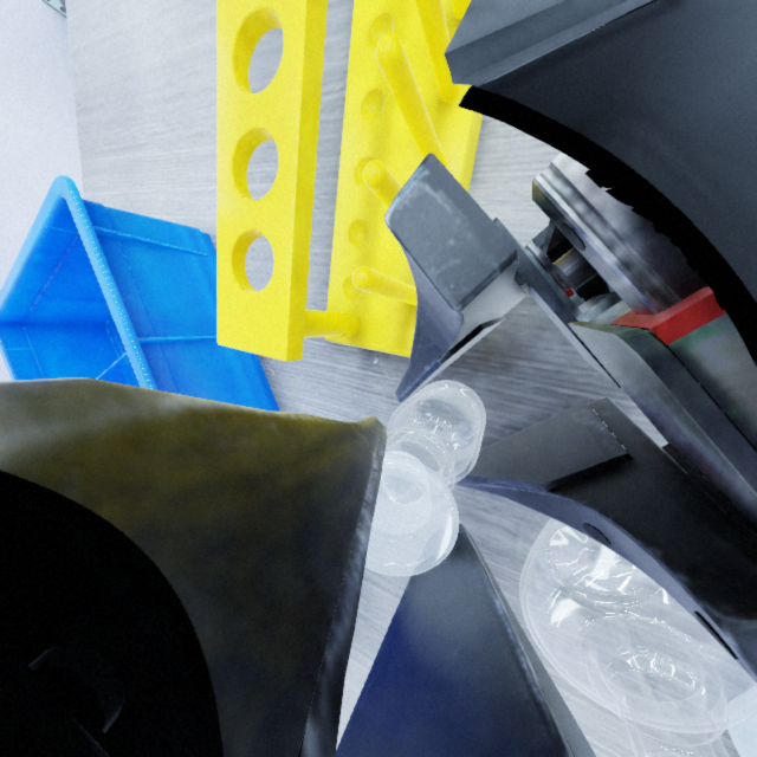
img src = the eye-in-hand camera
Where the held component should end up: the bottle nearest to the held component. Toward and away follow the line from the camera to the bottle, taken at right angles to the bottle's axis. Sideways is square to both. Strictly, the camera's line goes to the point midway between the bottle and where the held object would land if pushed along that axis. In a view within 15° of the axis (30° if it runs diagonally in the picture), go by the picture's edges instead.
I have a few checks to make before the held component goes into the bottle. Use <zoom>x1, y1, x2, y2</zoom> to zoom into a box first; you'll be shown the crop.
<zoom>330, 390, 490, 550</zoom>
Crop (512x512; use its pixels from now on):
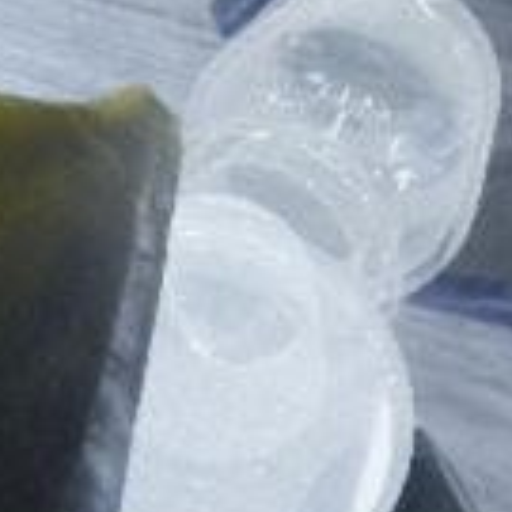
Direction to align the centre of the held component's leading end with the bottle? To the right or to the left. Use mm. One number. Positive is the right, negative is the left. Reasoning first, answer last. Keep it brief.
Leading end at (219, 281), bottle at (255, 261)
Gap along the axis ≈ 6.4 mm
Pushed straight in, it lands at (238, 255)
Its miss has a component of 17.7 px to the left
Scale that way ≈ 8.75 px/mm
Offset = 17.7 / 8.75 = 2.0 mm
So: 2.0
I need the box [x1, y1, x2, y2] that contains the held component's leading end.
[126, 193, 316, 367]
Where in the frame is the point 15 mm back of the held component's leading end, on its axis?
(201, 365)
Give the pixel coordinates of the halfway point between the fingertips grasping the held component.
(182, 359)
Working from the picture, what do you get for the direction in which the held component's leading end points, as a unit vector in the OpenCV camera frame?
[0.19, -0.20, 0.96]
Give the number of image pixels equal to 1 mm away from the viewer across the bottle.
7.2
